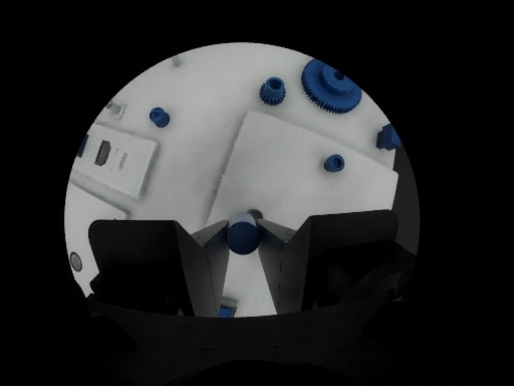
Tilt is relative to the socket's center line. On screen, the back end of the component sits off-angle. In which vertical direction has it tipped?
Down

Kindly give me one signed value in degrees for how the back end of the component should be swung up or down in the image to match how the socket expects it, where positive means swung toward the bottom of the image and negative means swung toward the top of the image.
-2°

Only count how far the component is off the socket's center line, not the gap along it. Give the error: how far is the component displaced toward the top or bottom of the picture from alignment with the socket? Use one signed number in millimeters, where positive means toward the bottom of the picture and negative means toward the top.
+1.4 mm

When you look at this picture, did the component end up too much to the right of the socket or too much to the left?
left

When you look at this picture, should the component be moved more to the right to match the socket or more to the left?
right

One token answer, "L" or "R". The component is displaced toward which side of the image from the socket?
L
